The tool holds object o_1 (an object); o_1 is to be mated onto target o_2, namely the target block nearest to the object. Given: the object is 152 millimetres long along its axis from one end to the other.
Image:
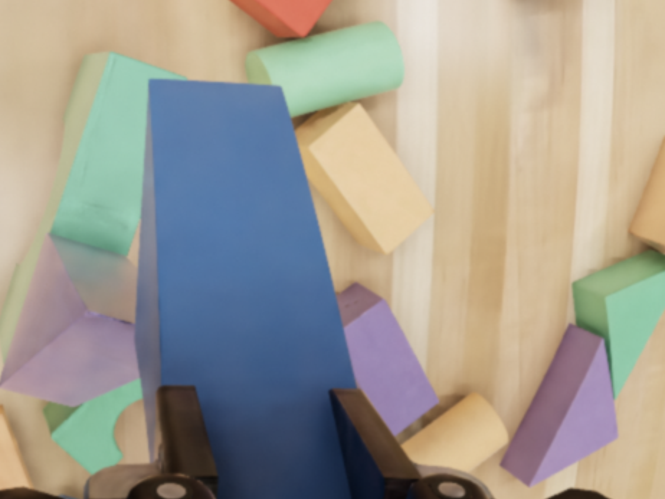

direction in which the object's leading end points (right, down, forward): [-0.04, -0.36, 0.93]
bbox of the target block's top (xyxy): [49, 49, 189, 257]
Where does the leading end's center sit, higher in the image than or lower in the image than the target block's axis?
lower
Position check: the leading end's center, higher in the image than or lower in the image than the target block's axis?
lower
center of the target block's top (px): [119, 155]
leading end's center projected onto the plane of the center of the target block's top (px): [109, 161]
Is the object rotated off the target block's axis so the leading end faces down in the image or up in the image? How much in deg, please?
3° up
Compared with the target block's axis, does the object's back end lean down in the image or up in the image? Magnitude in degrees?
3° down
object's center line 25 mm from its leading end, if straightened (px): [232, 231]
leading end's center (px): [205, 216]
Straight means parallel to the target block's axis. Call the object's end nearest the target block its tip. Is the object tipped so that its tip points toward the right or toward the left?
Its tip points toward the right.
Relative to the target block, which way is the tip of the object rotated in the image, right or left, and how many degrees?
Right, 9 degrees
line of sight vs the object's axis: 14°
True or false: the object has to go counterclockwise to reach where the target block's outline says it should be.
False.
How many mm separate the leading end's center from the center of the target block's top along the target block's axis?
Hard to tell from nearly end-on: probably 118 to 161 mm. A side view would settle it.
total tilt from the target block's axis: 9°
